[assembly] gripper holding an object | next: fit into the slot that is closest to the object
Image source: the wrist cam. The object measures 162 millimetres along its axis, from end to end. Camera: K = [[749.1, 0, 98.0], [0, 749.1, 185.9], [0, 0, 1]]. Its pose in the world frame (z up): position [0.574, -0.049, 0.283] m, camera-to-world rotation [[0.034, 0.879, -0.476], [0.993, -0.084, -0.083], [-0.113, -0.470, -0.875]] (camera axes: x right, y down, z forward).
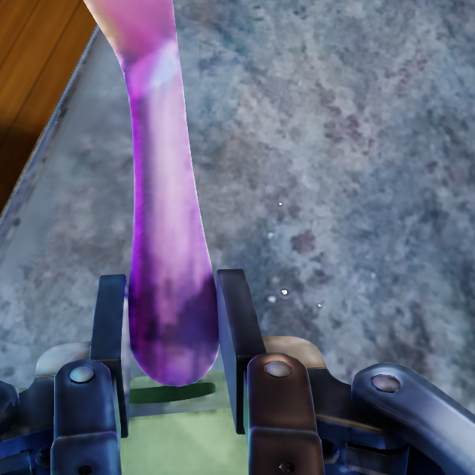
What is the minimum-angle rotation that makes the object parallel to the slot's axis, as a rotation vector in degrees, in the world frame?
[0, -13, 0]
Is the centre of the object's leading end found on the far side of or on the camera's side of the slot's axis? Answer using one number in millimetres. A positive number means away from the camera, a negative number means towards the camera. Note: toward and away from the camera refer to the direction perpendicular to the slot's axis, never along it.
-5.1
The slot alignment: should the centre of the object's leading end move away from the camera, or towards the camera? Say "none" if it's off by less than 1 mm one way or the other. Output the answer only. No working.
away
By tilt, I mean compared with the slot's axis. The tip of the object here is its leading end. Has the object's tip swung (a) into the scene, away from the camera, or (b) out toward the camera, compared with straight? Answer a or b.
a
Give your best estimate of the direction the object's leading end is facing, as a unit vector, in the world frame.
[0.71, 0.00, -0.70]
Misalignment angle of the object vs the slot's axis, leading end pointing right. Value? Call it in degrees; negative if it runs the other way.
0.4
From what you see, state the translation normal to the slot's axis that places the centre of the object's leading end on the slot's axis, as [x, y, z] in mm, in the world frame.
[-2.7, -4.6, -4.4]
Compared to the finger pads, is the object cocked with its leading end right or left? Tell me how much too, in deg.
2.2° right
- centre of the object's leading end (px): [180, 380]
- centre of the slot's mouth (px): [164, 394]
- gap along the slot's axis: 4.9 mm
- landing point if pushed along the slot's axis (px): [181, 399]
